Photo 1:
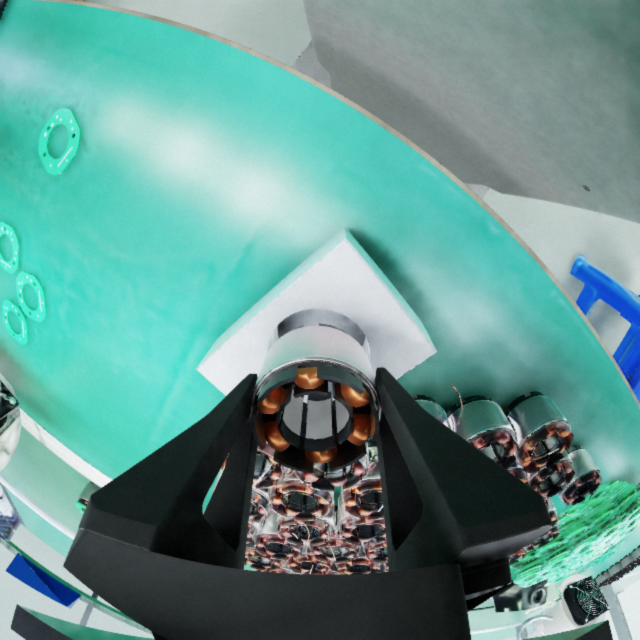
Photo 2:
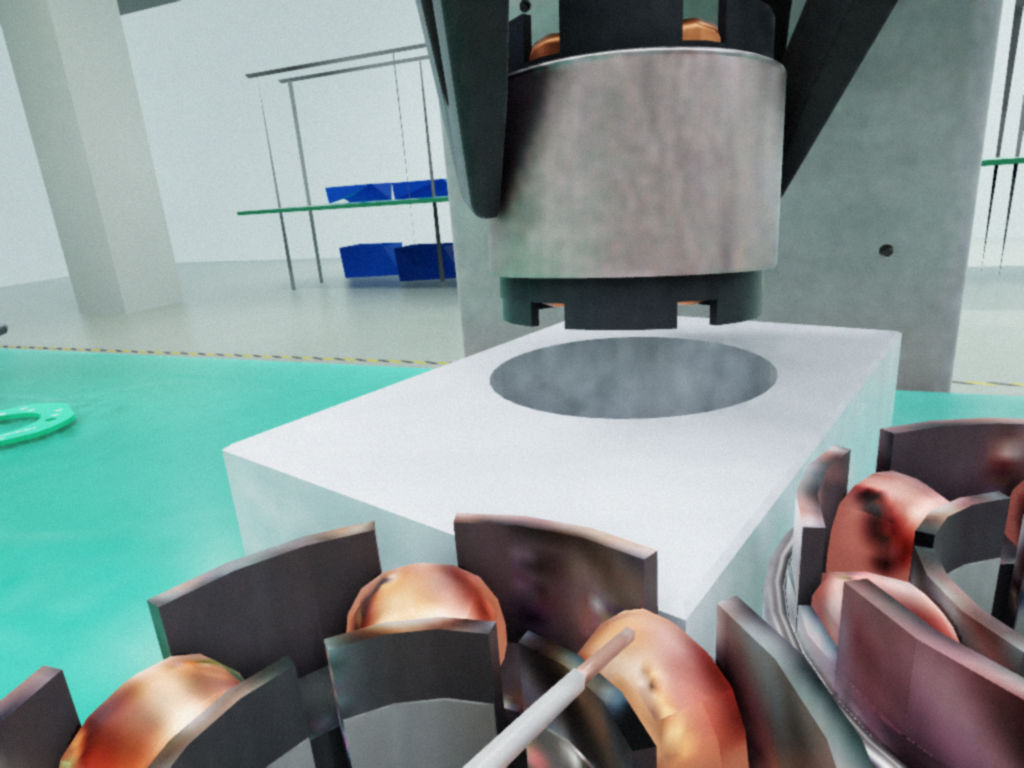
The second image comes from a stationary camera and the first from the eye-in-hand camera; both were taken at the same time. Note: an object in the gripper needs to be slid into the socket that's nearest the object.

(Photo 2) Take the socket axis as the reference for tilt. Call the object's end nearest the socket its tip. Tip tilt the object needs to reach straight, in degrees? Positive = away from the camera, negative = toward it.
+5°
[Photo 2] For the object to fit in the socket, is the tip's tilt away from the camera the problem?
No
